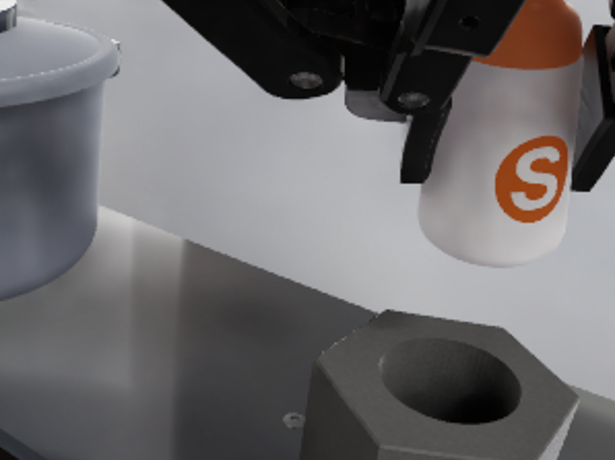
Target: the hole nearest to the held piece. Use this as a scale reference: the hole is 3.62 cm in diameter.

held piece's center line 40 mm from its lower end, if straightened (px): (530, 64)
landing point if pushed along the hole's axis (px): (456, 360)
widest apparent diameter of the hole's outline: 146 px
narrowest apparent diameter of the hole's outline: 81 px
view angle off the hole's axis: 56°
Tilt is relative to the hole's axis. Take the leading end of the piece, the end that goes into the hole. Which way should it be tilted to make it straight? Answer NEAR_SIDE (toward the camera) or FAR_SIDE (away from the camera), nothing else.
NEAR_SIDE
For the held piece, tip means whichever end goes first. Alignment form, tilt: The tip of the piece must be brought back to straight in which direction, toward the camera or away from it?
The tip must be brought back 12° toward the camera.
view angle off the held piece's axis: 57°
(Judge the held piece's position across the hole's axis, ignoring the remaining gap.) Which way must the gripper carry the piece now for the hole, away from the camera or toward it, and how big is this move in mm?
Toward the camera, 8.5 mm.
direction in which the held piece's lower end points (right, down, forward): [-0.03, 0.79, 0.61]
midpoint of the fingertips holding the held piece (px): (493, 146)
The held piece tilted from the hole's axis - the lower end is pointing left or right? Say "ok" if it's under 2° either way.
right
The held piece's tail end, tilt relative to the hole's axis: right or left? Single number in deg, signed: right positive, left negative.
-6
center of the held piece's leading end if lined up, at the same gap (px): (486, 242)
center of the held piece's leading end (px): (490, 229)
